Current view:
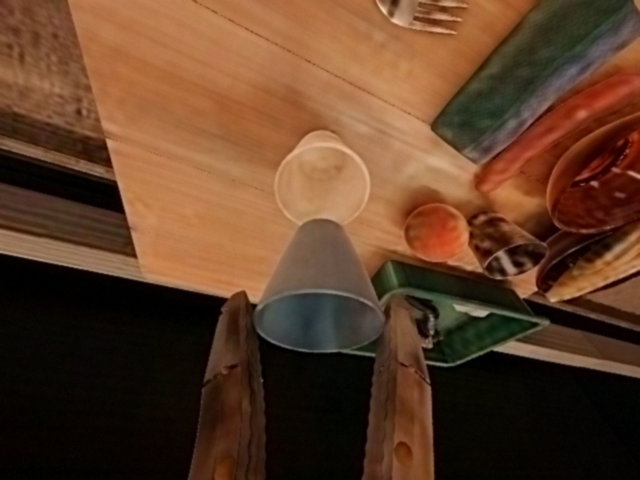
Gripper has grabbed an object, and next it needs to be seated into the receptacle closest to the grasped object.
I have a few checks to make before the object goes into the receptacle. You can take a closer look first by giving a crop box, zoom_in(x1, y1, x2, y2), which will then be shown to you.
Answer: zoom_in(150, 70, 480, 400)
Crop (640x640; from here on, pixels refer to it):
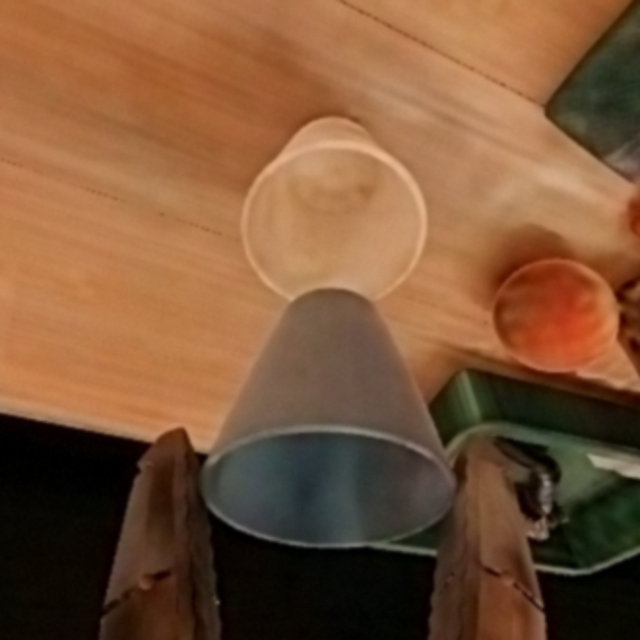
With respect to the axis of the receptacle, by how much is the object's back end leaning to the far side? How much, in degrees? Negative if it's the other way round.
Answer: 0
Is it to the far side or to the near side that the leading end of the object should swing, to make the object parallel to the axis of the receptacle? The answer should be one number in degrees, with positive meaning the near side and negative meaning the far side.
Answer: 0
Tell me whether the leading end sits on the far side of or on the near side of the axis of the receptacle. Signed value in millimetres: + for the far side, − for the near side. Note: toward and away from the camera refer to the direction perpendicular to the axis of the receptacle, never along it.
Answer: 28.1
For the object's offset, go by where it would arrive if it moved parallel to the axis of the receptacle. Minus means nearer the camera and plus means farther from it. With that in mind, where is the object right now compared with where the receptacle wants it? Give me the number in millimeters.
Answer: +28.1 mm
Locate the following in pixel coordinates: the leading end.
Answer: [331, 327]
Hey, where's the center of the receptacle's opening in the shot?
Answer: [333, 239]
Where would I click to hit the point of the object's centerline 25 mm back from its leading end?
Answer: [330, 366]
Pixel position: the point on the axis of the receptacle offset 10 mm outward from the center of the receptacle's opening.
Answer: [333, 249]
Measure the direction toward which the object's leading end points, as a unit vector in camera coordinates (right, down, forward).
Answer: [0.02, -0.68, 0.74]
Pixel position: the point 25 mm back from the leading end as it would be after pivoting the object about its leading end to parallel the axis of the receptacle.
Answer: [331, 366]
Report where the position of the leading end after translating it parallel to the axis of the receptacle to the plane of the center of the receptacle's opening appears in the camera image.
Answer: [331, 286]
